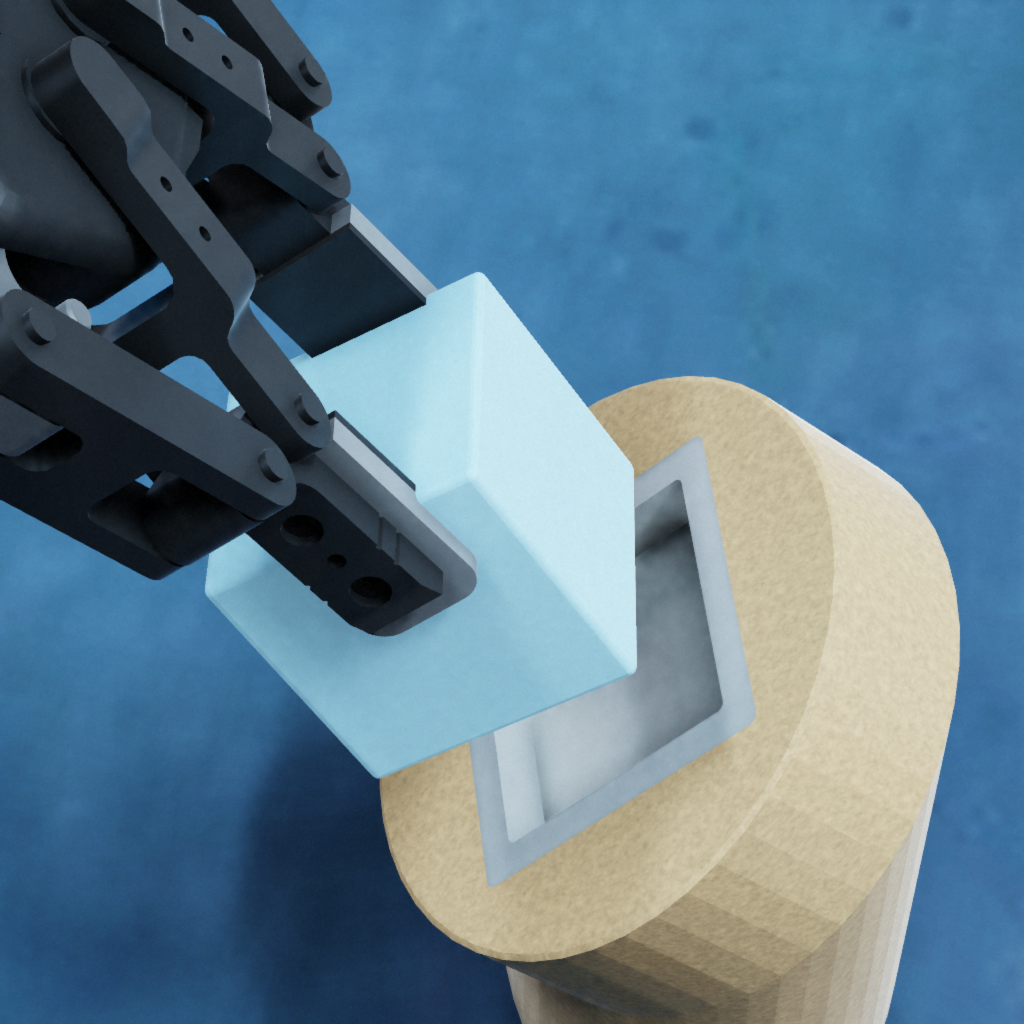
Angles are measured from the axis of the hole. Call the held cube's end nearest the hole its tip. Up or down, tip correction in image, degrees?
Up 17°

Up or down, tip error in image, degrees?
Down 17°

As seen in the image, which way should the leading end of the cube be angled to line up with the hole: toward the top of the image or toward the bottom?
top

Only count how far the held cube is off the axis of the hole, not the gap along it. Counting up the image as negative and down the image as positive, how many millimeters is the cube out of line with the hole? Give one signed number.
+1.4 mm

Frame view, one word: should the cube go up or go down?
up

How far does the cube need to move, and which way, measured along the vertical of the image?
1.4 mm toward the top

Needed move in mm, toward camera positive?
-15.3 mm

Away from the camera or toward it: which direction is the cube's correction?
Away from the camera.
